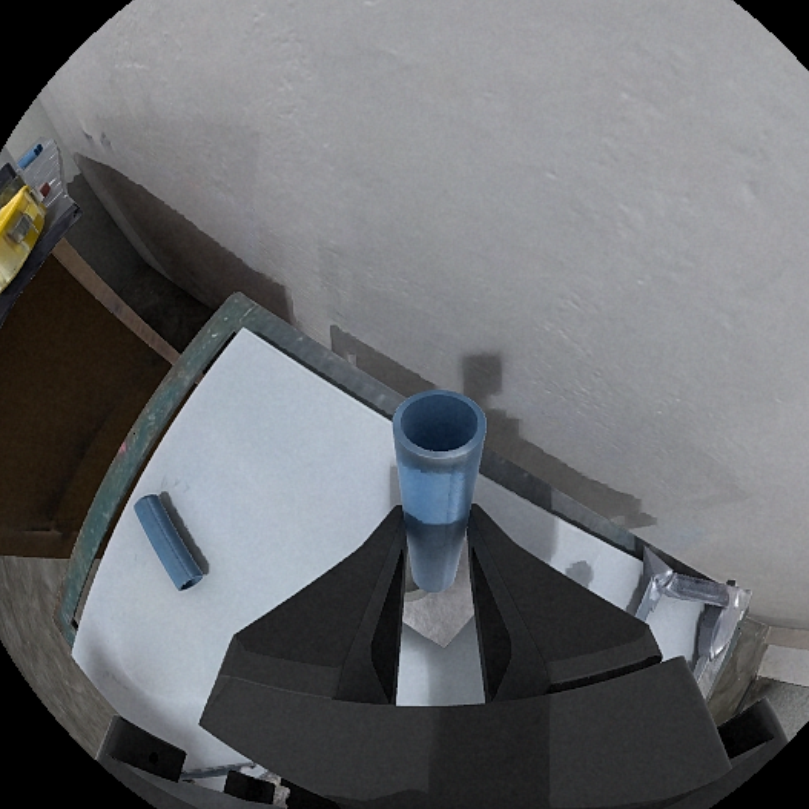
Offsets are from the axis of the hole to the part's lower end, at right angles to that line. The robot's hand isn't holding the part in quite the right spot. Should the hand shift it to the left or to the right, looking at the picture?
It should shift it to the left.
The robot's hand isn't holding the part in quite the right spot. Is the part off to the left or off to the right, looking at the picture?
It's off to the right.
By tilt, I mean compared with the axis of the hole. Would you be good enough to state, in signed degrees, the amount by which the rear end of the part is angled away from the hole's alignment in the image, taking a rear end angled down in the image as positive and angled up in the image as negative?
-26.5°
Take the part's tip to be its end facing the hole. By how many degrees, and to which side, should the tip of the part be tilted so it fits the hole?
3.1° to the left
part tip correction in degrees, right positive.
-3.1
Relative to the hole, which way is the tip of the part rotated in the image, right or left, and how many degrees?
Right, 3.1 degrees
